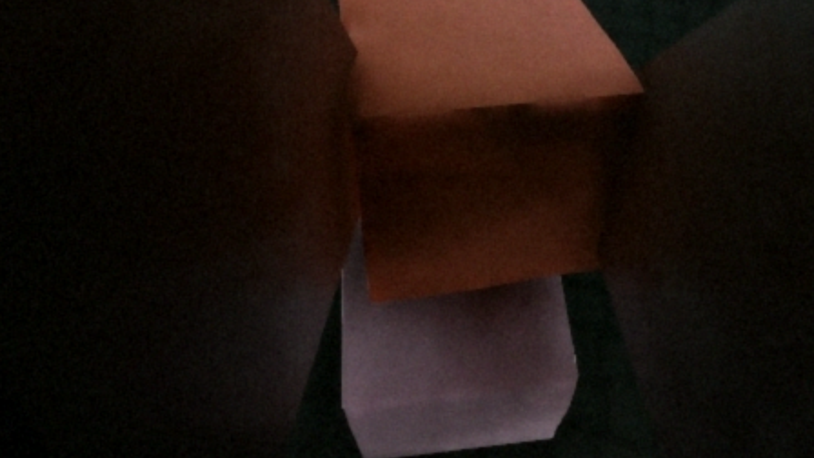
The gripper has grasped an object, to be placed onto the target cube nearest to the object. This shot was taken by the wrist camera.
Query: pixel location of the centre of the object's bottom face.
x=467, y=199

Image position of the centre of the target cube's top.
x=452, y=285

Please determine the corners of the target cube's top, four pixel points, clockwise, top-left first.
x=340, y=201, x=543, y=186, x=583, y=382, x=335, y=413

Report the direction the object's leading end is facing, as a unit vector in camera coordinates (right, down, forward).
[-0.07, 0.77, 0.63]

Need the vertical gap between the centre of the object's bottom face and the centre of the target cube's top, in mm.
5.0

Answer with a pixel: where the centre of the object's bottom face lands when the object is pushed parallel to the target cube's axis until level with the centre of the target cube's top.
x=466, y=215

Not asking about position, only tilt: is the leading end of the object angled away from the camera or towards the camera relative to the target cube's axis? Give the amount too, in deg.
14 deg towards

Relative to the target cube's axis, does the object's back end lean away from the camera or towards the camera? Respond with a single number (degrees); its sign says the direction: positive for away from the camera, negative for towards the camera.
+14

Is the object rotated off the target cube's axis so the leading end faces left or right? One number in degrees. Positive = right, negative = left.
-1

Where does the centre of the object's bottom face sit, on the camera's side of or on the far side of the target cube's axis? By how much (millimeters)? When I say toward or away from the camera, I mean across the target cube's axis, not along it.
12.5 mm to the far side

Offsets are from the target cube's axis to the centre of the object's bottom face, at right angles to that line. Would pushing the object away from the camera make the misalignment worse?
Yes

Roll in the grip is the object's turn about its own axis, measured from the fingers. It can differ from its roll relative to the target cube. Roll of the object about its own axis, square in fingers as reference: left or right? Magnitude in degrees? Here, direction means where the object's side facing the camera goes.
12 deg right

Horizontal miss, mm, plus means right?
2.2 mm

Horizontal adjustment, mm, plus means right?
-2.2 mm

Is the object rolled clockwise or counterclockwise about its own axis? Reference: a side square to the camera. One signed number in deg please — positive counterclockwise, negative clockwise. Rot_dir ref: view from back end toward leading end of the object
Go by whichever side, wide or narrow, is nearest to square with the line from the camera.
+13

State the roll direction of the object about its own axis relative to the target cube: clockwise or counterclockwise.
counterclockwise

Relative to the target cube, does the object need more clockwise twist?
Yes.

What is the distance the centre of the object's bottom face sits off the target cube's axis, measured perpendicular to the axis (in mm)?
12.7
